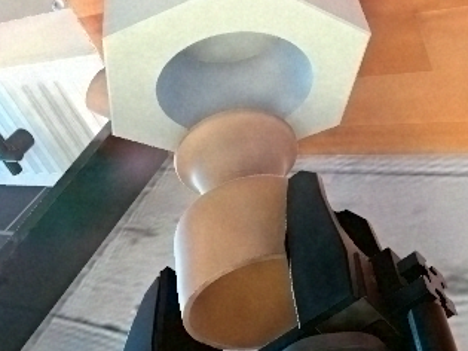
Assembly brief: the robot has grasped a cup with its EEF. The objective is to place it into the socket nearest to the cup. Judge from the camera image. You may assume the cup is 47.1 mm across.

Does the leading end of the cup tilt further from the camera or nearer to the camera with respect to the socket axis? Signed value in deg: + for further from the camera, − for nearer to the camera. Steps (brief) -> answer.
If it were straight, the cup would be seen about 57° from end-on
It's seen about 47° from end-on
Its back end leans 57 - 47 = 10° nearer to the camera, so its leading end points further from the camera
=> 10
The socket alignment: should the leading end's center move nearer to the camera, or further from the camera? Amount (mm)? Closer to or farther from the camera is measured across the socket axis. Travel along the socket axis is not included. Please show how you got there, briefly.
Leading end at (236, 154), socket at (235, 88)
Gap along the axis ≈ 3.9 mm
Pushed straight in, it lands at (235, 144)
Its miss has a component of 55.9 px further from the camera
Scale that way ≈ 1.83 px/mm
Offset = 55.9 / 1.83 = 30.5 mm
=> Nearer, 30.5 mm
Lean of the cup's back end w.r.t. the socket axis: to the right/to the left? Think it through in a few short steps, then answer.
Leading end at (236, 154)
50 mm back along its center line: (264, 287)
If it were straight, that would be at (256, 302)
The difference has a component of 9.9 px to the right
At about 3.58 px/mm, that's 9.9 / 3.58 = 2.8 mm
Its back end leans asin(2.8 / 50) = 3° that way, so its leading end points to the left
=> Right
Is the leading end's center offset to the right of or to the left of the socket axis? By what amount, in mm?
Left, 2.7 mm
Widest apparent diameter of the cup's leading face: 125 px
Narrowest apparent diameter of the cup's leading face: 86 px
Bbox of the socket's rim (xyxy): [155, 31, 313, 134]
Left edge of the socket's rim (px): (157, 99)
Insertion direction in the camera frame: [-0.14, -0.71, 0.69]
